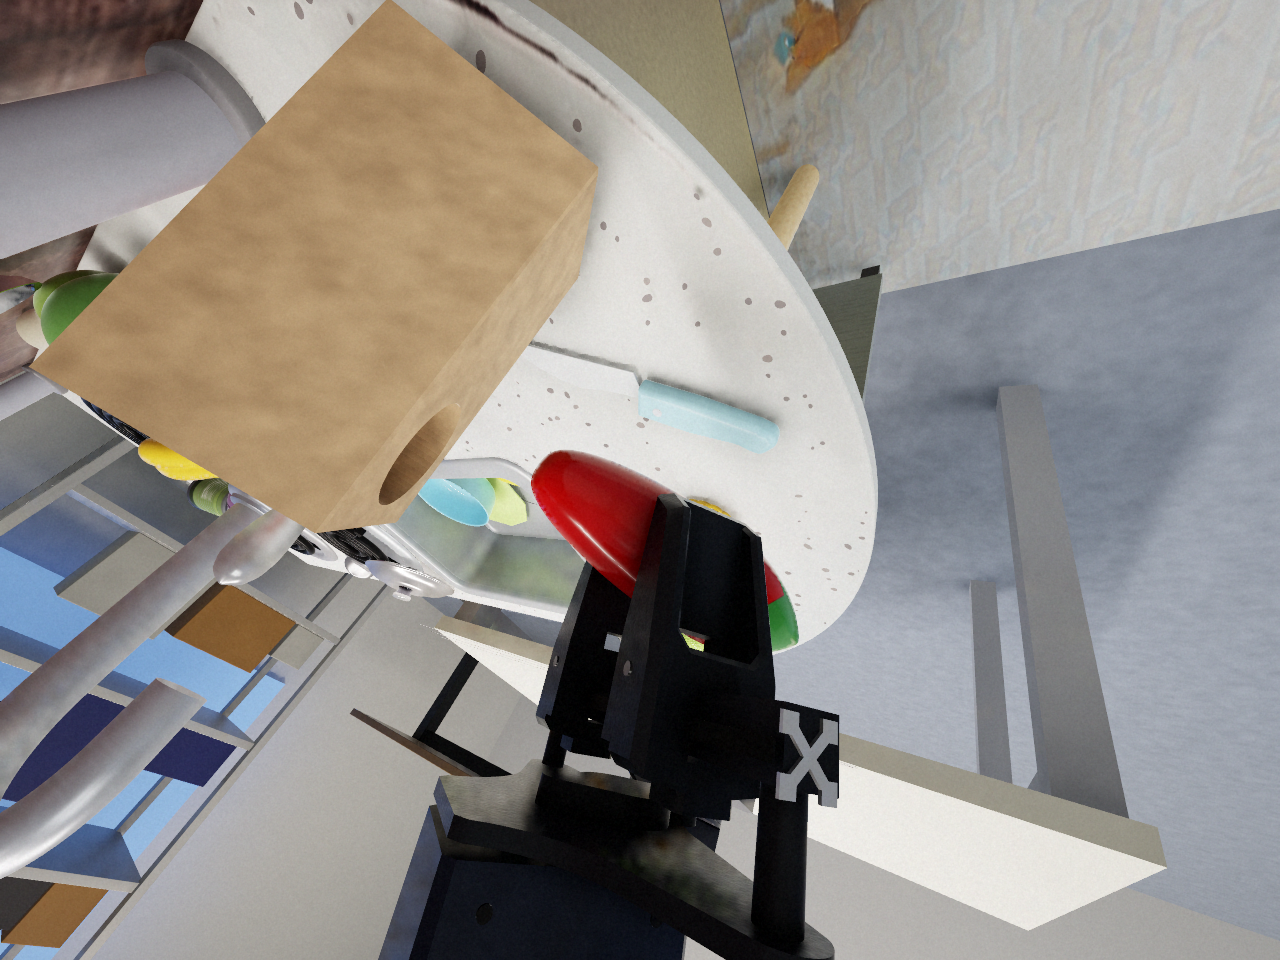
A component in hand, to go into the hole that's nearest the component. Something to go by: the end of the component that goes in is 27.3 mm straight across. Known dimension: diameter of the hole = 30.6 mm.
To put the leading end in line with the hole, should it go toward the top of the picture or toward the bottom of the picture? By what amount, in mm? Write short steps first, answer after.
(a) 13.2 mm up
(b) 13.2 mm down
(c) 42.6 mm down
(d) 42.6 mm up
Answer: Leading end at [538, 464], hole at [422, 454]
Gap along the axis ≈ 25.2 mm
Pushed straight in, it lands at [444, 401]
Its miss has a component of 56.1 px toward the top of the picture
Scale that way ≈ 4.26 px/mm
Offset = 56.1 / 4.26 = 13.2 mm
Final answer: b
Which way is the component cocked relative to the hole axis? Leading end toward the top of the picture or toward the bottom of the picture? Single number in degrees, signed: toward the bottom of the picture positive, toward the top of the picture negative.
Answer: -1
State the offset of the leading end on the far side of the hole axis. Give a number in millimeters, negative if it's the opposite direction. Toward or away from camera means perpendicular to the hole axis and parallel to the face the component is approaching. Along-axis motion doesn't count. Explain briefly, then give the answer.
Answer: Leading end at [538, 464], hole at [422, 454]
Gap along the axis ≈ 25.2 mm
Pushed straight in, it lands at [444, 401]
Its miss has a component of 14.0 px to the near side
Scale that way ≈ 1.15 px/mm
Offset = 14.0 / 1.15 = 12.2 mm
Final answer: -12.2
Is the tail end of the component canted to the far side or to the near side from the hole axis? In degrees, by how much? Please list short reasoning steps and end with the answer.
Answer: If it were straight, the component would be seen about 88° from end-on
It's seen about 94° from end-on
Its tail end leans 94 - 88 = 6° to the far side, so its leading end points to the near side
Final answer: far side, 6°
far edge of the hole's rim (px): [436, 459]
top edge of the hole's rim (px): [459, 404]
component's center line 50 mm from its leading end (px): [696, 573]
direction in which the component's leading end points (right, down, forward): [-0.78, -0.57, -0.27]
